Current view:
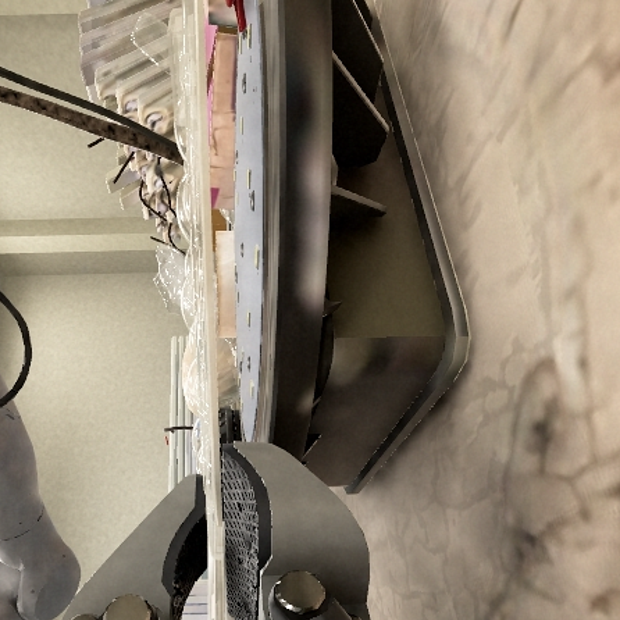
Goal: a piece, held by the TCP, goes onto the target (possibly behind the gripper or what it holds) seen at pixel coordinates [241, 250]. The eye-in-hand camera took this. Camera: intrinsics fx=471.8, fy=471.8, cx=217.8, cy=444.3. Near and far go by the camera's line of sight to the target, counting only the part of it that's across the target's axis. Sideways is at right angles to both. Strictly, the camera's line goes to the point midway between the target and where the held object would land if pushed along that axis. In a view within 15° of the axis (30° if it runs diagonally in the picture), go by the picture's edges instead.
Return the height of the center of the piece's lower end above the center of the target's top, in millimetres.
11.4
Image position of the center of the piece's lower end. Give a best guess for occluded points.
(214, 293)
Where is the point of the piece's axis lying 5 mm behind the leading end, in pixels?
(201, 294)
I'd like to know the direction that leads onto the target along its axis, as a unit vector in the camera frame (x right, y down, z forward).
[1.00, -0.03, 0.00]
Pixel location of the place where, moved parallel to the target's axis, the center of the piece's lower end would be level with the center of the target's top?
(243, 292)
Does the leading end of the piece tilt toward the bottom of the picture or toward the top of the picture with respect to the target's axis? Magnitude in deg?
0.6 degrees up
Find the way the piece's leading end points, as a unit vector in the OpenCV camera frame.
[1.00, -0.04, 0.00]
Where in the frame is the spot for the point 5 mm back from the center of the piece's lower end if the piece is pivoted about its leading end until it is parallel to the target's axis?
(201, 294)
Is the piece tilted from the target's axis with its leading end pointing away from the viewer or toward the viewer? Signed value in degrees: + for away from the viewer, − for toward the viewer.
-0.1
